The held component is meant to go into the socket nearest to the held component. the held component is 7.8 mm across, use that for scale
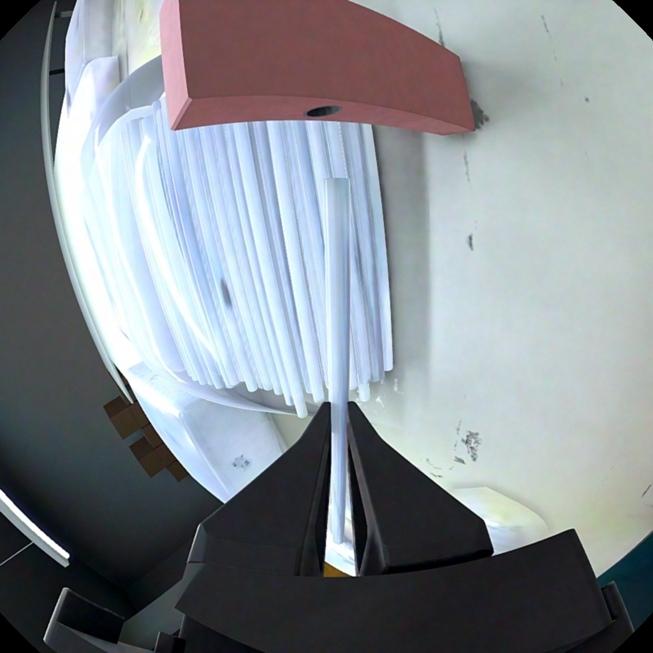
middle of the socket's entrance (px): (322, 111)
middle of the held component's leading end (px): (336, 178)
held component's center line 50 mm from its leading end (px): (338, 335)
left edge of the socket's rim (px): (306, 114)
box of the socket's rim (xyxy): [306, 106, 339, 116]
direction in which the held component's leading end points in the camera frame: [-0.03, -0.90, -0.43]
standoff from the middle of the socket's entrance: 19.6 mm
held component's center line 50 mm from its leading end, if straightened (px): (360, 334)
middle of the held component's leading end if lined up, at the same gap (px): (335, 177)
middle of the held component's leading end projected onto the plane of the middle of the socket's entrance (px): (324, 115)

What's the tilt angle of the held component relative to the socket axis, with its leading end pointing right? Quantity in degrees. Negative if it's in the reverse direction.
8.4

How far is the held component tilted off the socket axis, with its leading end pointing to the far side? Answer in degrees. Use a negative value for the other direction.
-0.8

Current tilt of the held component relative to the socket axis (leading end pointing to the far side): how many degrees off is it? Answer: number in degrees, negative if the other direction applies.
-0.8

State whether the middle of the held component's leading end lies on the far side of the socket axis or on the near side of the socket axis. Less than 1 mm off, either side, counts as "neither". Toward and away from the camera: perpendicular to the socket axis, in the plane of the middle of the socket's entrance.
far side

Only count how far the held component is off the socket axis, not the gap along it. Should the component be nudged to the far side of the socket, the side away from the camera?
No
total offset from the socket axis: 4.4 mm
